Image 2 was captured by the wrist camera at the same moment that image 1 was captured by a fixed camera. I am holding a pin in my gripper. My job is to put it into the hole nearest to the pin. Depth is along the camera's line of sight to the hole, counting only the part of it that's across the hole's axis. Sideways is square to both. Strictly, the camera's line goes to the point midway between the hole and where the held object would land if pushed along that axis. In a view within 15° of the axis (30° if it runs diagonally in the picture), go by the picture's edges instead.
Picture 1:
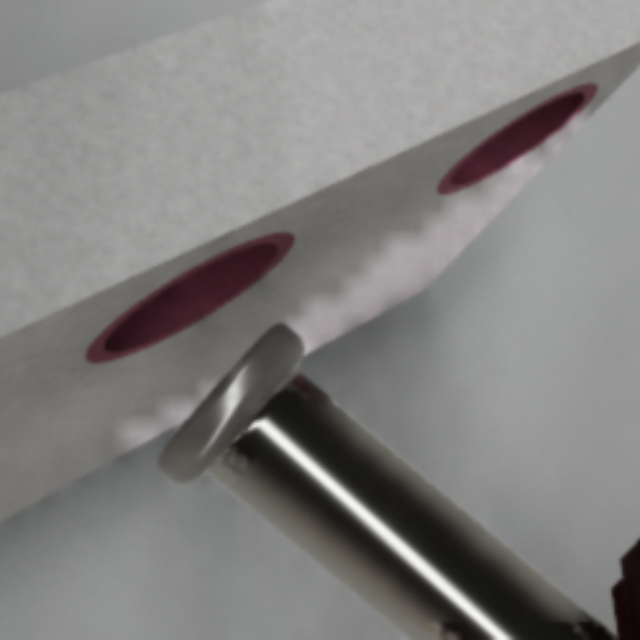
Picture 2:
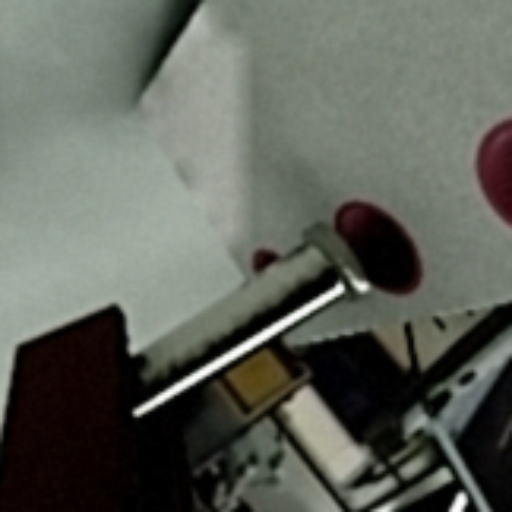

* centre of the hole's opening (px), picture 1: [193, 297]
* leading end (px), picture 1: [215, 390]
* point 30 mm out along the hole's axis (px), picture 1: [372, 584]
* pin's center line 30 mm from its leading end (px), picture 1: [471, 601]
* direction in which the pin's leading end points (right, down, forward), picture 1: [-0.76, -0.65, -0.07]
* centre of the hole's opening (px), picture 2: [376, 248]
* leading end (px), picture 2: [343, 256]
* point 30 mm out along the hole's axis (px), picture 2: [257, 333]
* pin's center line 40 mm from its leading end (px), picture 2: [160, 375]
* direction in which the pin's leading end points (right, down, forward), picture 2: [0.84, -0.54, 0.01]
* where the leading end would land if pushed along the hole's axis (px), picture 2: [373, 235]
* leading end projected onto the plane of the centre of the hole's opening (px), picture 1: [170, 316]
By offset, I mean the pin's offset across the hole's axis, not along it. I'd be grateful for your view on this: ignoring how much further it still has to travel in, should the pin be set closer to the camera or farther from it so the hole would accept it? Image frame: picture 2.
farther
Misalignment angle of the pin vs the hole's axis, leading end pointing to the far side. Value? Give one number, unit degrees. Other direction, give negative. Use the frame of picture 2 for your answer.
-19
